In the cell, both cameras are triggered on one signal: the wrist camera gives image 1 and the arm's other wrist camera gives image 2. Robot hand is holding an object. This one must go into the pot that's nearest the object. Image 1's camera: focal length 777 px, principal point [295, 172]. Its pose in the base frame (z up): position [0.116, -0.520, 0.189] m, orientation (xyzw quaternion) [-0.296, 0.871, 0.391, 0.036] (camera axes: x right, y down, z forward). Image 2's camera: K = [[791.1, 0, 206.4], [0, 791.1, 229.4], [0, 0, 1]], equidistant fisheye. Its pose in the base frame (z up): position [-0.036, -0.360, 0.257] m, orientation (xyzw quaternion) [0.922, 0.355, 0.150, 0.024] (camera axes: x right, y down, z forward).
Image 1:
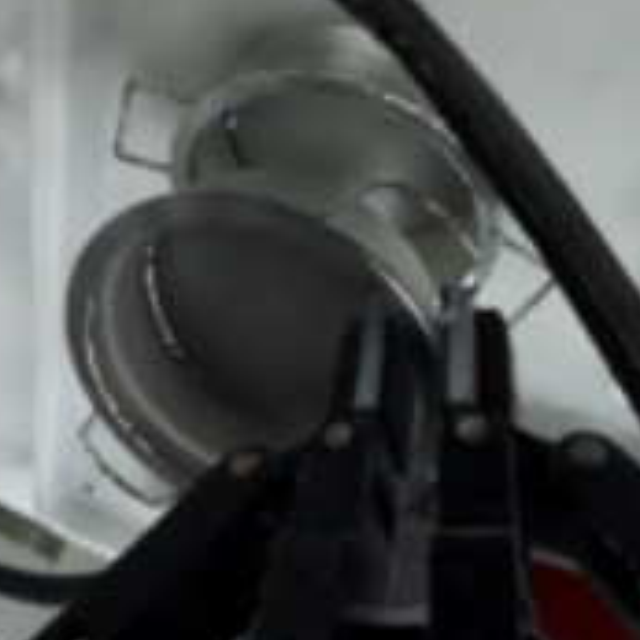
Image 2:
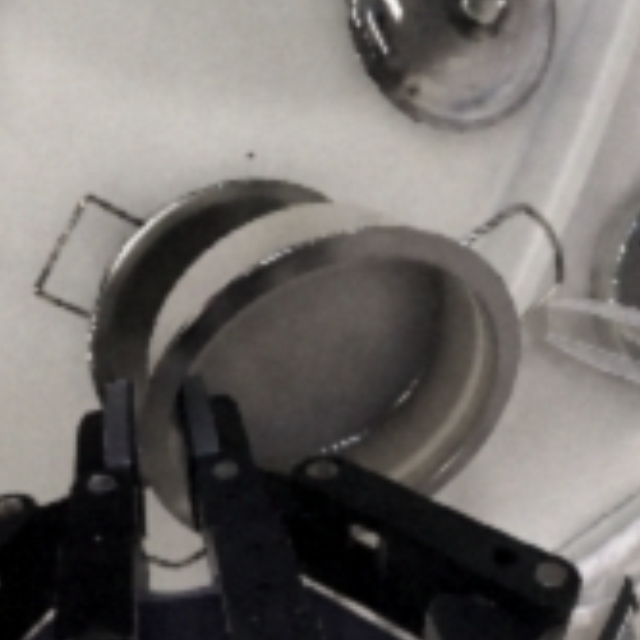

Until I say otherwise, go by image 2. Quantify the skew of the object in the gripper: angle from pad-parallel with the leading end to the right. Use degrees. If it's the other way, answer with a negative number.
-6
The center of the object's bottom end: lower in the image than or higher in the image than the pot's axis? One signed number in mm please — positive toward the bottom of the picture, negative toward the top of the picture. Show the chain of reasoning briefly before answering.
Leading end at [303, 344], pot at [252, 342]
Gap along the axis ≈ 28.8 mm
Pushed straight in, it lands at [268, 316]
Its miss has a component of 24.0 px toward the top of the picture
Scale that way ≈ 3.19 px/mm
Offset = 24.0 / 3.19 = 7.5 mm
Final answer: -7.5
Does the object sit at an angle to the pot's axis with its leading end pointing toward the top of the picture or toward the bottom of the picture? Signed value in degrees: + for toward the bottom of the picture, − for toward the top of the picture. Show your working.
Leading end at [303, 344]
30 mm back along its center line: [343, 413]
If it were straight, that would be at [351, 380]
The difference has a component of 35.3 px toward the bottom of the picture
At about 3.95 px/mm, that's 35.3 / 3.95 = 8.9 mm
Its rear end leans asin(8.9 / 30) = 17° that way, so its leading end points toward the top of the picture
Final answer: -17
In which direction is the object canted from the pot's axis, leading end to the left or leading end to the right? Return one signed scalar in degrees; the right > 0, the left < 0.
+2
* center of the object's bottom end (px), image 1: [286, 308]
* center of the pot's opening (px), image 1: [326, 215]
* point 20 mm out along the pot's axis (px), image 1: [306, 266]
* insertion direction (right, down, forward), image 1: [0.30, -0.66, 0.69]
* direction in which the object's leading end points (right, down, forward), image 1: [0.32, -0.41, 0.86]
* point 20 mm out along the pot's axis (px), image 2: [275, 362]
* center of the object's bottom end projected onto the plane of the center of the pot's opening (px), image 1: [315, 232]
